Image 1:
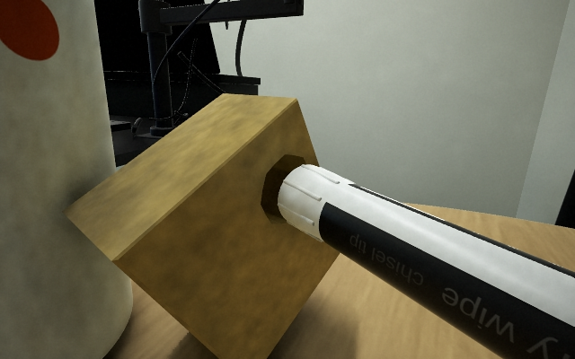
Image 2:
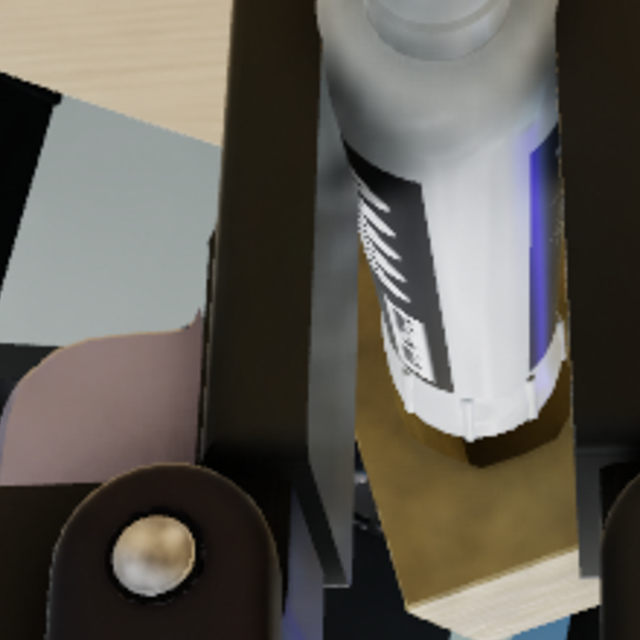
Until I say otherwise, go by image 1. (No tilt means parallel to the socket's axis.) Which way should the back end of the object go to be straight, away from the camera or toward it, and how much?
Away from the camera, 10 degrees.
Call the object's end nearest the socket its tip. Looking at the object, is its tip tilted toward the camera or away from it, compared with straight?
away
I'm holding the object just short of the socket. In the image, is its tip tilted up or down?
Up
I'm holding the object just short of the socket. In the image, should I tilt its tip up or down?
Down
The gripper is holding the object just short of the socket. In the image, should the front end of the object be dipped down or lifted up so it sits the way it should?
down
